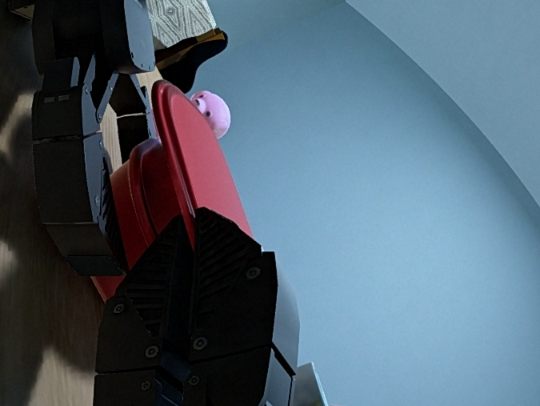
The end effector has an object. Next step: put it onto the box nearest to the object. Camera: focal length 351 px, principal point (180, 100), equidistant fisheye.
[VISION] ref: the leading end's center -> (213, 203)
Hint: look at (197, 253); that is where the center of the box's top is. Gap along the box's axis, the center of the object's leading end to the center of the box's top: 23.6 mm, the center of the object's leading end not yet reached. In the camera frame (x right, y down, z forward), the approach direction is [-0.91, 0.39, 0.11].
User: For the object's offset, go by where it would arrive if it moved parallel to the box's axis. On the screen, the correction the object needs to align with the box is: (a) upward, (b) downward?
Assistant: (b) downward
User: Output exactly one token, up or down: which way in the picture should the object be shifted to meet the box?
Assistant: down
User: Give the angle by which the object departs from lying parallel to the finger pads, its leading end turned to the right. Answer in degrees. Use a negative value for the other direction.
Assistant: -89.8
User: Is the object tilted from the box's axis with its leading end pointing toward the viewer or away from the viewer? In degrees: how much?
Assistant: away, 6.7°
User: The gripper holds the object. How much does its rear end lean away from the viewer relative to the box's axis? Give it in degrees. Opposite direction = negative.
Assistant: -6.7
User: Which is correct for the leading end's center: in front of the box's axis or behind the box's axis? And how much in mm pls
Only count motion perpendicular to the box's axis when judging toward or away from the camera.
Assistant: Unclear from this view: probably between 29.0 mm in front and 17.0 mm in front. A closer look or another angle would help.
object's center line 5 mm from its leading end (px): (220, 200)
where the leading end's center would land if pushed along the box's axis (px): (177, 216)
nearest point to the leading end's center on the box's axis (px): (231, 240)
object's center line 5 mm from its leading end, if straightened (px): (221, 200)
